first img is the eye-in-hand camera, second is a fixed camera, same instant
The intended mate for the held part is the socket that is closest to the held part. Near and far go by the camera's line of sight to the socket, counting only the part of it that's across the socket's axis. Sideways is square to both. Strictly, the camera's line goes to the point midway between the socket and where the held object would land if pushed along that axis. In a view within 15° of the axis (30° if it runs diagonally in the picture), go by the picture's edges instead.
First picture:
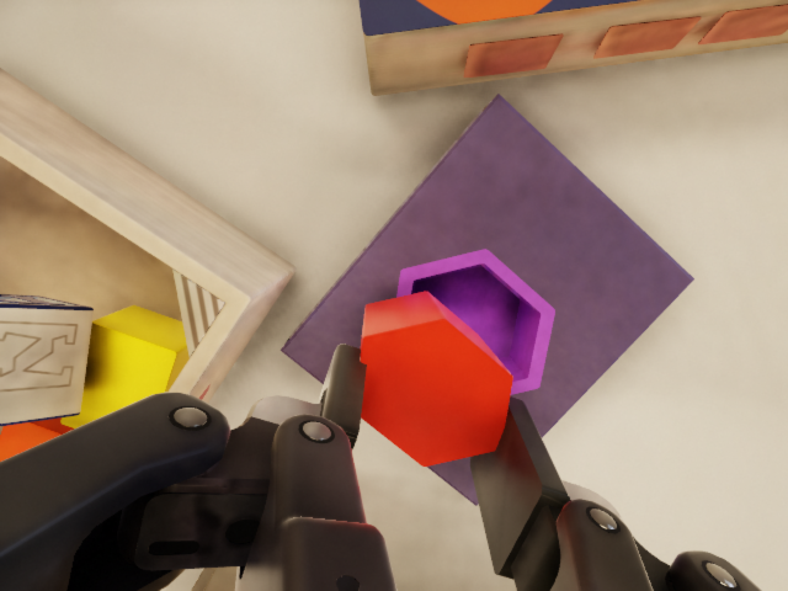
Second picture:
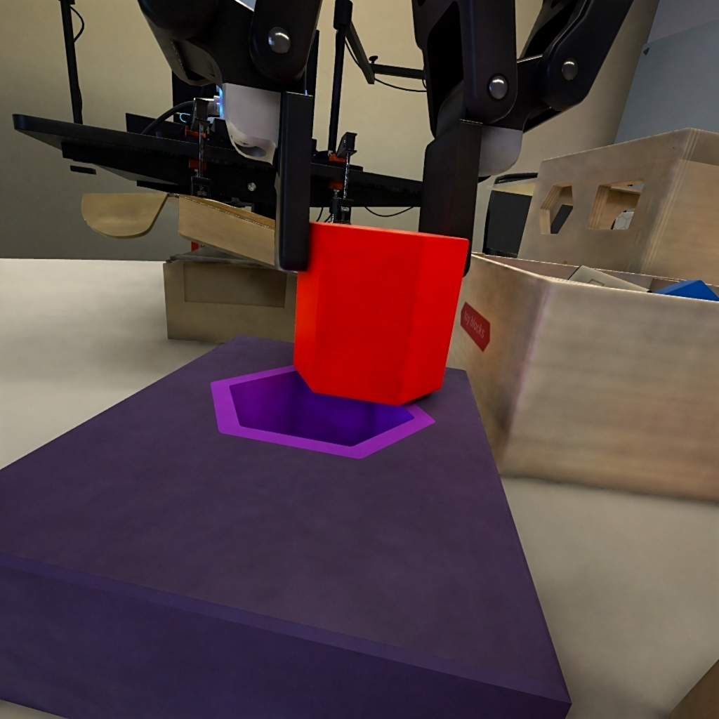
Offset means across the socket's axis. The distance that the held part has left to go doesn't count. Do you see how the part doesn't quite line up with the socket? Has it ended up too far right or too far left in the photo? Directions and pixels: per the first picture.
It's ended up too far left.
